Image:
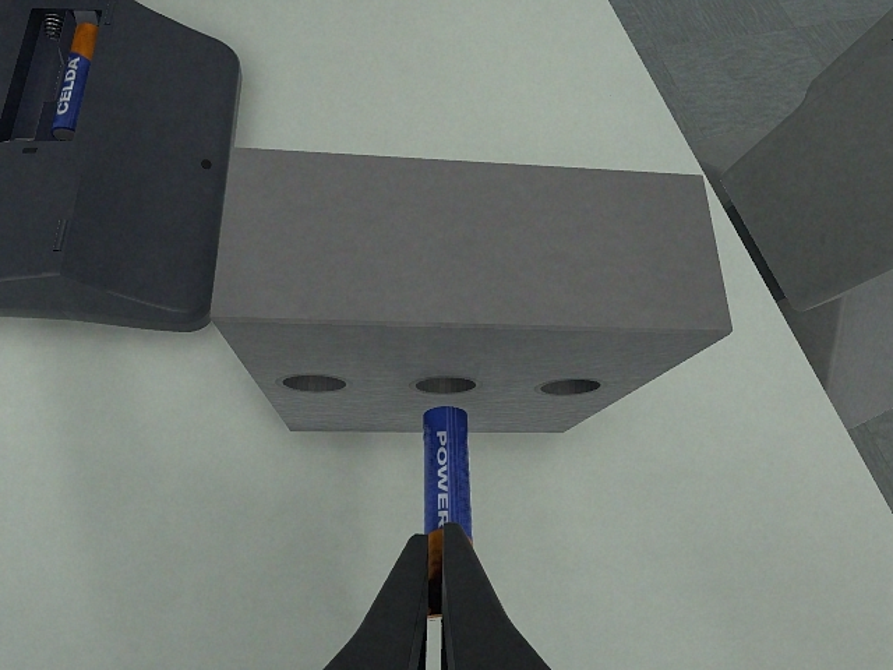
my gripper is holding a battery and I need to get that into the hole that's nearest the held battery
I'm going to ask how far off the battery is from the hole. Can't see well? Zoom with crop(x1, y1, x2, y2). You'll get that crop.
crop(330, 290, 570, 530)
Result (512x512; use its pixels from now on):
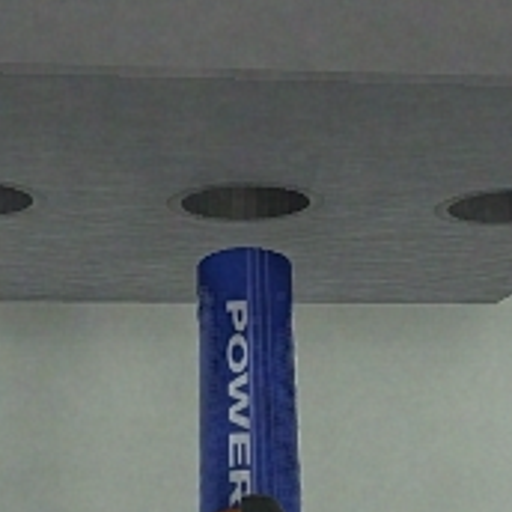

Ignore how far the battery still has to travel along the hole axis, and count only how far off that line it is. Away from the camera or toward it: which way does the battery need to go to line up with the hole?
away

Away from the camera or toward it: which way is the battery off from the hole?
toward

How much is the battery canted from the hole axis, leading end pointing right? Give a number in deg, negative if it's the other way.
0

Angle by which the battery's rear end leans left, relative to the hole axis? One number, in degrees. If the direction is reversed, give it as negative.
0

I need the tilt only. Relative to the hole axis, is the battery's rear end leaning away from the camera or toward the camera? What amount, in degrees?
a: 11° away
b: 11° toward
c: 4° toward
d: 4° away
b

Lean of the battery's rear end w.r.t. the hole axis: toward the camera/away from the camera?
Toward

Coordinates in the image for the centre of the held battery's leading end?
x=244, y=260

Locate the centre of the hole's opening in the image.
x=245, y=203

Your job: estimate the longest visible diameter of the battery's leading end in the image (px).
94 px

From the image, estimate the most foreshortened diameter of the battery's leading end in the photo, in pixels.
38 px

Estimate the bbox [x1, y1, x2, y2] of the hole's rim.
[181, 186, 310, 219]

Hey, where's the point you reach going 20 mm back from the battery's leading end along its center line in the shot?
x=248, y=443

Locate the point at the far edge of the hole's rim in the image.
x=245, y=219

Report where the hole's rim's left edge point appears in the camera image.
x=180, y=204

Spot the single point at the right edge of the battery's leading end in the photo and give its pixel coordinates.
x=291, y=259

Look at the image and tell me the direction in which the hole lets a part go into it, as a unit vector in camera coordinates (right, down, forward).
[-0.02, -0.94, 0.34]

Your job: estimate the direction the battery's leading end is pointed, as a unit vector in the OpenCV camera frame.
[-0.02, -0.86, 0.51]

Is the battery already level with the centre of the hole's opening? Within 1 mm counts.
No

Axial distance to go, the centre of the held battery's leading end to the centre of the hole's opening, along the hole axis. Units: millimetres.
7 mm

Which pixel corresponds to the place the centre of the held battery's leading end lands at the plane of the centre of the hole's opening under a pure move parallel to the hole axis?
x=243, y=195

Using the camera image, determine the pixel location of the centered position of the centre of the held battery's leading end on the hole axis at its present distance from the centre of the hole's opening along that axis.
x=246, y=267
